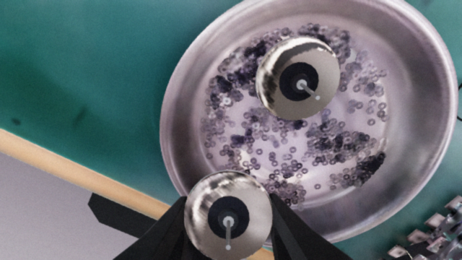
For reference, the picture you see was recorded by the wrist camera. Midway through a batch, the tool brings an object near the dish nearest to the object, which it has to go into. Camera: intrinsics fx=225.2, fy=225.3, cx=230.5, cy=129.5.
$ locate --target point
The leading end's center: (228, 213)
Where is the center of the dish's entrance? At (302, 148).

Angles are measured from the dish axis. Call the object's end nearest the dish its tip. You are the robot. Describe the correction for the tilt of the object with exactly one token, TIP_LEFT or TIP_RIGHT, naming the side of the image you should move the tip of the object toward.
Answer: TIP_RIGHT
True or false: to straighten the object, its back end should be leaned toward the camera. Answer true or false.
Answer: false
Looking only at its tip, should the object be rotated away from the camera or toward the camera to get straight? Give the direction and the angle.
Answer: Toward the camera, 25°
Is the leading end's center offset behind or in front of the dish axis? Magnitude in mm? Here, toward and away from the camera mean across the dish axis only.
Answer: 17 mm behind
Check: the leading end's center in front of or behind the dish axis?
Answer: Behind
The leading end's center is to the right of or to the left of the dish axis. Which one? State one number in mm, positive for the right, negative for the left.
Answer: -39
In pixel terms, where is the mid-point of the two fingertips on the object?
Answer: (228, 204)
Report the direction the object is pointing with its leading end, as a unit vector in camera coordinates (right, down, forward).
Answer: [-0.01, 0.04, 1.00]
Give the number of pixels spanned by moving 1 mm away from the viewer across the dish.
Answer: 1.9
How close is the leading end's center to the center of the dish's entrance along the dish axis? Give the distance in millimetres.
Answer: 15 mm
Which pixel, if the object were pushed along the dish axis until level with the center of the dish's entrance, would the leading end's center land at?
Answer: (229, 191)
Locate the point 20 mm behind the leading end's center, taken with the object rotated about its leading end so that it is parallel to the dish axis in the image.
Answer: (226, 253)
